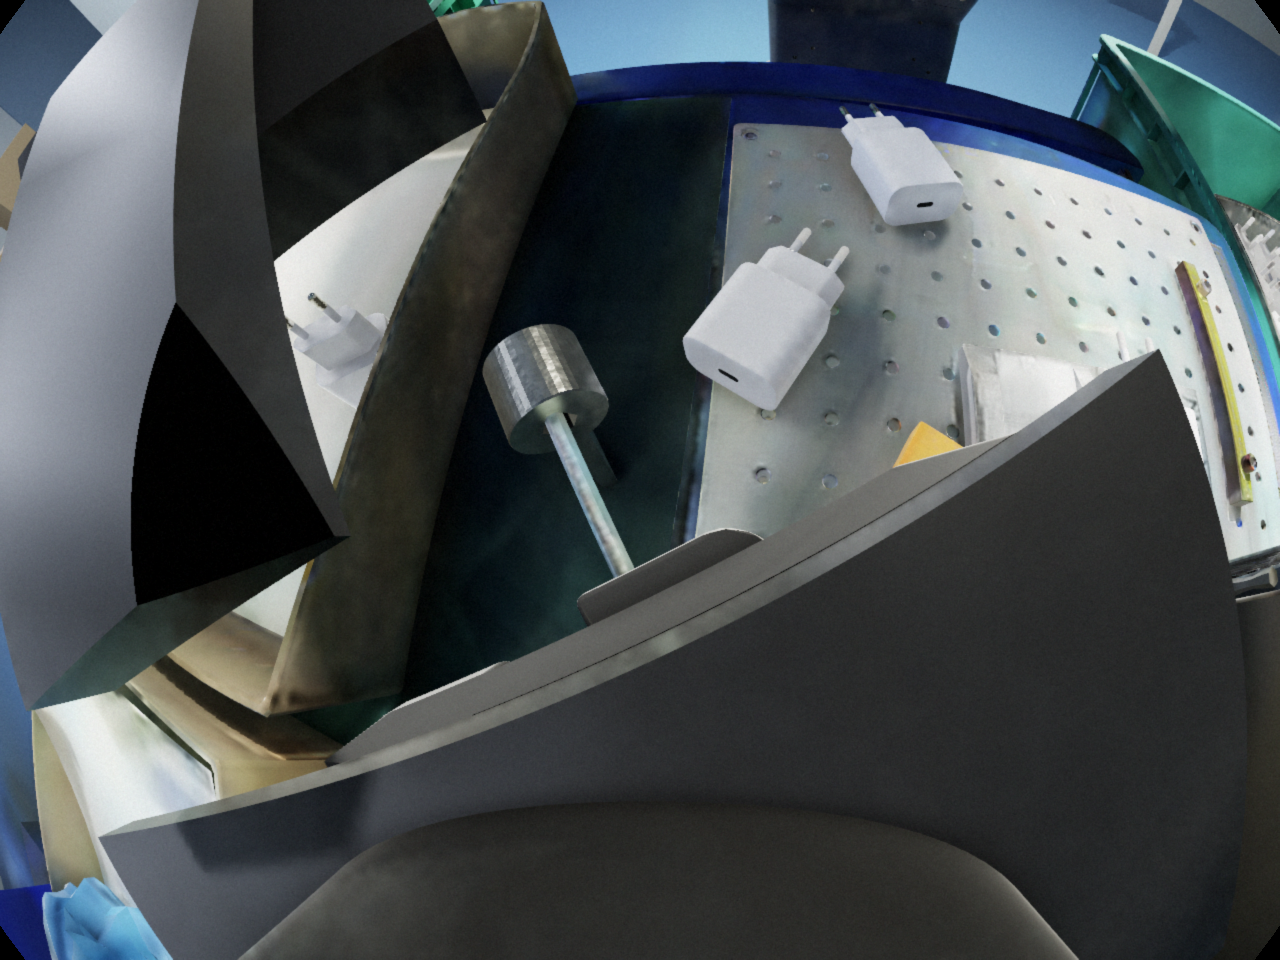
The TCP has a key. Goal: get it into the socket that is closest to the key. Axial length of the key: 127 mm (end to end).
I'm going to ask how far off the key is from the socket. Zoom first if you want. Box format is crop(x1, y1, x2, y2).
crop(480, 360, 620, 500)
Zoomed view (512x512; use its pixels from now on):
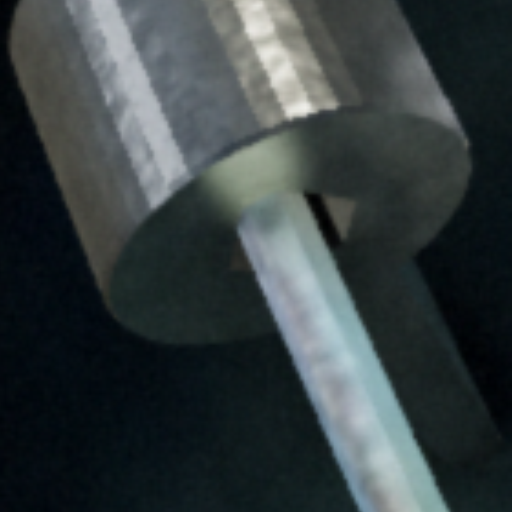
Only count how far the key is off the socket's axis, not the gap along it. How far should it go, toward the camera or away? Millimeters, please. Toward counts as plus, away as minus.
-7.4 mm
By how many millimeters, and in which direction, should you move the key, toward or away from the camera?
7.4 mm away from the camera
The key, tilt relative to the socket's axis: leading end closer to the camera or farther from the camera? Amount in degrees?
2° closer
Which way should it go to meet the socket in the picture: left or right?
Right
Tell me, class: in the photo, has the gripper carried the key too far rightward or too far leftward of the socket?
It has carried it too far leftward.
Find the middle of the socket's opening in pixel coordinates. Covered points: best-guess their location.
(292, 235)
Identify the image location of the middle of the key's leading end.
(269, 211)
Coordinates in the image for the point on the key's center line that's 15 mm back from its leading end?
(345, 383)
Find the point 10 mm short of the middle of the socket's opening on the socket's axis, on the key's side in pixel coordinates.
(341, 341)
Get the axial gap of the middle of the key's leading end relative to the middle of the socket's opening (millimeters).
1.3
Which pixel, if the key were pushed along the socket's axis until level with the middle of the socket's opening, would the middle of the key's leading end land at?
(263, 197)
